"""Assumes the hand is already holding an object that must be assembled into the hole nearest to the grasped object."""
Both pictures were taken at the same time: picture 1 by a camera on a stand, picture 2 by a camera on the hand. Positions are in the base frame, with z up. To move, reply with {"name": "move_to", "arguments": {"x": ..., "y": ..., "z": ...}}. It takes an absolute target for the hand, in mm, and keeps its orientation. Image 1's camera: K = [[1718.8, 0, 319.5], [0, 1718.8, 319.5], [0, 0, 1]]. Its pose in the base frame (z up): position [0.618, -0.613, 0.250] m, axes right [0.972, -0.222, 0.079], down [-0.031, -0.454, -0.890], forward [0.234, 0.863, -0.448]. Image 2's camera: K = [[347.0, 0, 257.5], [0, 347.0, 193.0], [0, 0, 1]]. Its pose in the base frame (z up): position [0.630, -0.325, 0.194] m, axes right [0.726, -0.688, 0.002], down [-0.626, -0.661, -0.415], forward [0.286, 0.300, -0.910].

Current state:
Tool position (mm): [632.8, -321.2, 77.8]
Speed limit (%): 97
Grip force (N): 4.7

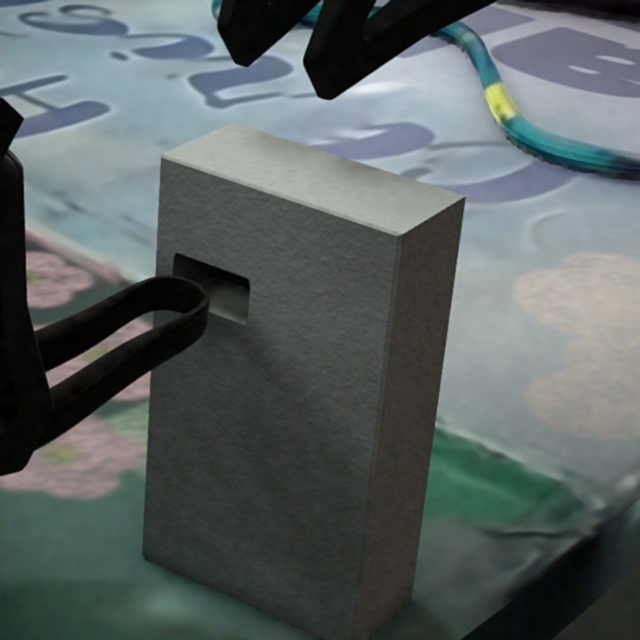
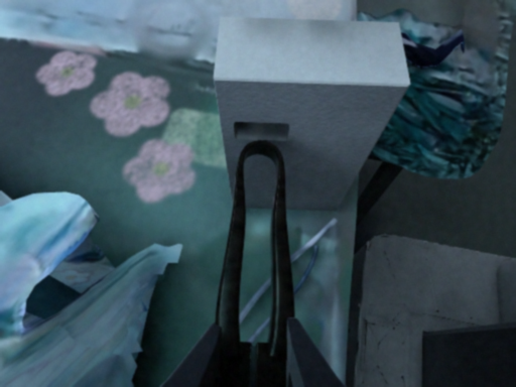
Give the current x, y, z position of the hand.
[632.8, -321.2, 77.8]
